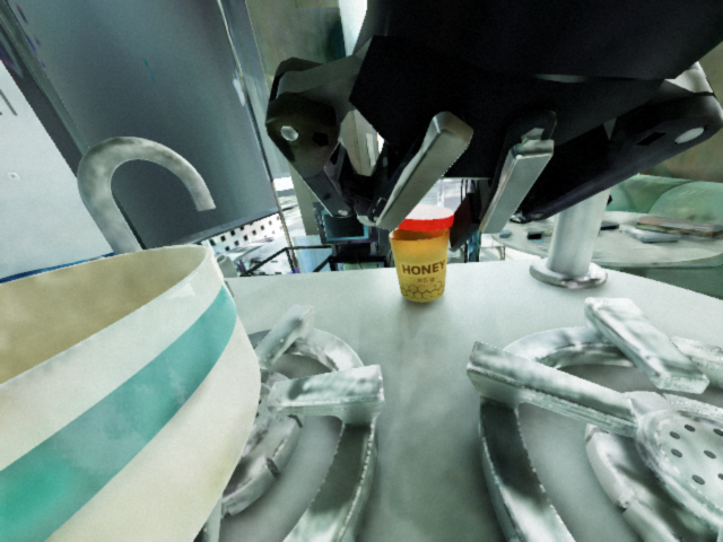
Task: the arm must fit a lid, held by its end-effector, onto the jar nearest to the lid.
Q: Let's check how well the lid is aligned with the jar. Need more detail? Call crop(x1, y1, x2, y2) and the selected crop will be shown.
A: crop(350, 160, 470, 280)
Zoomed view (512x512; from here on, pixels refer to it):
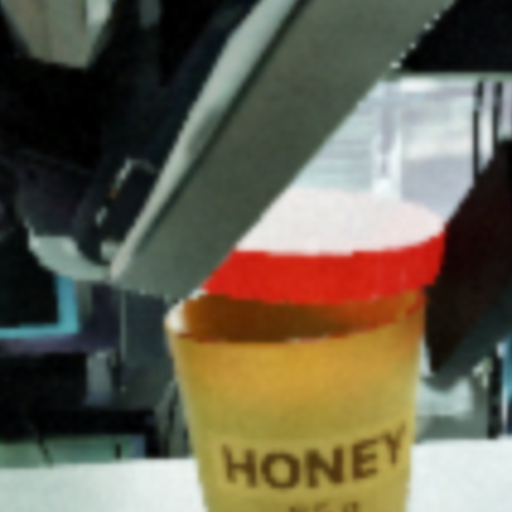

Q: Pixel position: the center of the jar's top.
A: x=290, y=302

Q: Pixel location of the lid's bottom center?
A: x=289, y=260

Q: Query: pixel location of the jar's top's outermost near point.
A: x=293, y=343

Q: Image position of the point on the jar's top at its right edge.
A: x=426, y=289

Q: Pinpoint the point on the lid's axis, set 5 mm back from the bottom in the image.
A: x=292, y=231

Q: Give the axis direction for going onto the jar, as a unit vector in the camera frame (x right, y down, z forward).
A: [0.16, 0.90, 0.41]

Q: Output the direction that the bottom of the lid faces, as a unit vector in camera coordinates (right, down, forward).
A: [0.02, 0.89, 0.46]

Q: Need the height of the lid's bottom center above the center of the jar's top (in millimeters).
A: 8 mm

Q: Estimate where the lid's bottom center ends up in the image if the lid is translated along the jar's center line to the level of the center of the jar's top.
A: x=291, y=302

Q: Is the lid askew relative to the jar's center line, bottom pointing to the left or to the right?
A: Left

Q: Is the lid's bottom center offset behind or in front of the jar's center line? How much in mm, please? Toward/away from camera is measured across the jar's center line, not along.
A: Unclear from this view: somewhere between 6 mm in front and 7 mm behind. A closer look or another angle would help.
